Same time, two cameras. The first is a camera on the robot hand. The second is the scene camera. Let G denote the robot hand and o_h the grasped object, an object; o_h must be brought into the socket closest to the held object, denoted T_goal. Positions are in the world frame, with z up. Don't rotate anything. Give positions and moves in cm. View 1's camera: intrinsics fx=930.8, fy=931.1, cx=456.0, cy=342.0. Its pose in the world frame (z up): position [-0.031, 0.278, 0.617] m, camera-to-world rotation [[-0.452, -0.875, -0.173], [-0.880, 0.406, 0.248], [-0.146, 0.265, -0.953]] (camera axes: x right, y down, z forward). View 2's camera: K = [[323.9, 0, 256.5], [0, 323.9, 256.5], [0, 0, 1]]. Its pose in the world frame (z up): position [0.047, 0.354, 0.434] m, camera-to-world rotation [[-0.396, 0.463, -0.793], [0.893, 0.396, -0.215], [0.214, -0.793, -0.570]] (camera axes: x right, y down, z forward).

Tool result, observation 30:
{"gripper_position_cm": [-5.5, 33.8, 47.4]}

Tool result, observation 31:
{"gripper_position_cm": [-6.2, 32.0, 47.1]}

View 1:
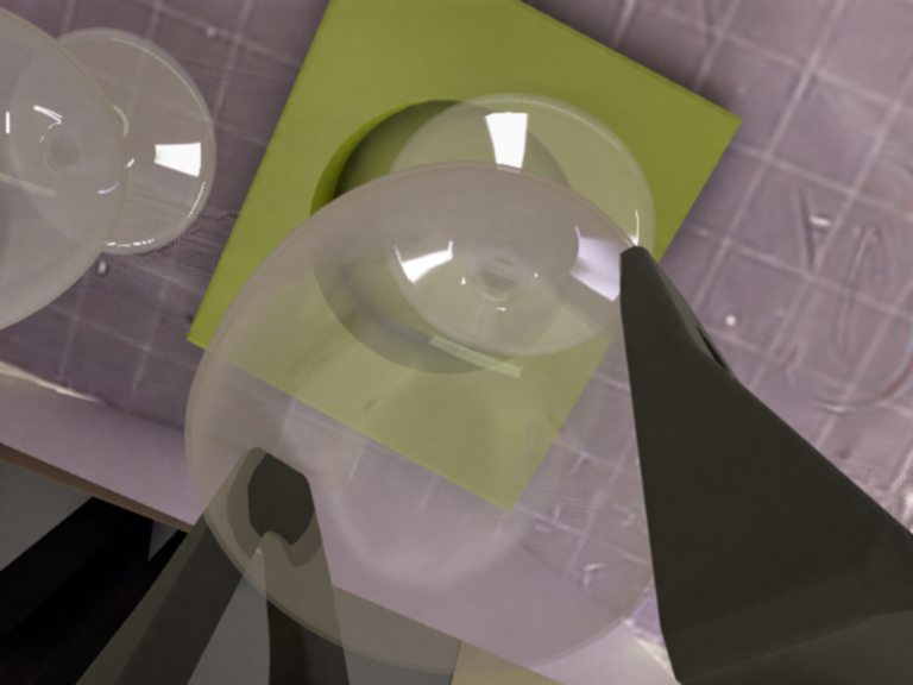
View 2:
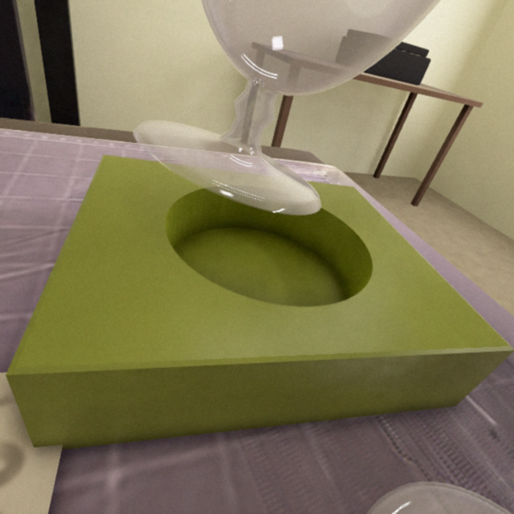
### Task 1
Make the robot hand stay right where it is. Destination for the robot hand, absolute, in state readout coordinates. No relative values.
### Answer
[-6.2, 32.0, 47.1]

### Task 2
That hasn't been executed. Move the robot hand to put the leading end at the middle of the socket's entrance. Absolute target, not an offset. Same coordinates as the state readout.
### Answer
[-5.8, 34.1, 45.5]

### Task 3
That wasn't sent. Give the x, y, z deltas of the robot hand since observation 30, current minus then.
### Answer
[-0.7, -1.8, -0.3]
